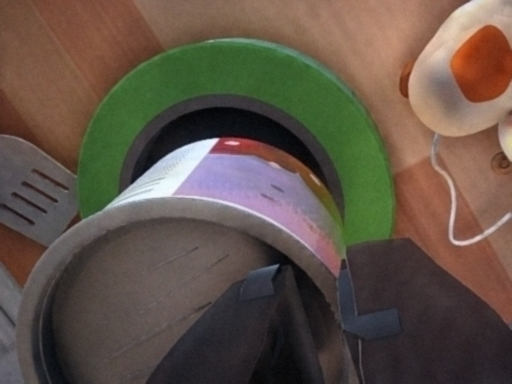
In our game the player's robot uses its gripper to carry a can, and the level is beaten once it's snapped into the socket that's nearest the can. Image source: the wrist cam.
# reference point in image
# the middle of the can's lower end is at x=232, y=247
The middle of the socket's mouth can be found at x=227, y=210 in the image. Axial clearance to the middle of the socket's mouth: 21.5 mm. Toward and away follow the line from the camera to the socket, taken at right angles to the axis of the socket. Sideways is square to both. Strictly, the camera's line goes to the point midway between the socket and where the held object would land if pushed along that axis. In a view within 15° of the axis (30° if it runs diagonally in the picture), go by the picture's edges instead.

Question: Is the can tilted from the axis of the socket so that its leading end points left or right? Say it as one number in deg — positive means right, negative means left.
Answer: -3

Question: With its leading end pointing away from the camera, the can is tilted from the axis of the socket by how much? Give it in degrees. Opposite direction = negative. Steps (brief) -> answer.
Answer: Leading end at x=232, y=247
30 mm back along its center line: x=211, y=301
If it were straight, that would be at x=201, y=303
The difference has a component of 6.8 px towards the camera
At about 3.76 px/mm, that's 6.8 / 3.76 = 1.8 mm
Its back end leans asin(1.8 / 30) = 3° that way, so its leading end points away from the camera
Final answer: 3

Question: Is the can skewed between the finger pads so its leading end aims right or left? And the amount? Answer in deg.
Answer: 1 deg left

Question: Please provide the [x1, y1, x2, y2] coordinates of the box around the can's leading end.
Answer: [123, 138, 345, 344]

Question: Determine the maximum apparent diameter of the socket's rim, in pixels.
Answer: 208

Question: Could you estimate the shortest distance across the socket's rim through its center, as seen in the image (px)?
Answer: 188

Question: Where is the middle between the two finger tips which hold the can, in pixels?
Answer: x=335, y=319

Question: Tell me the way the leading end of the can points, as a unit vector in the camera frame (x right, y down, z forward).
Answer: [0.11, -0.30, 0.95]

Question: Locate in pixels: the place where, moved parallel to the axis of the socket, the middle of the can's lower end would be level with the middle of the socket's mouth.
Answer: x=247, y=219

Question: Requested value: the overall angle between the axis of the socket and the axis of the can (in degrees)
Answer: 5
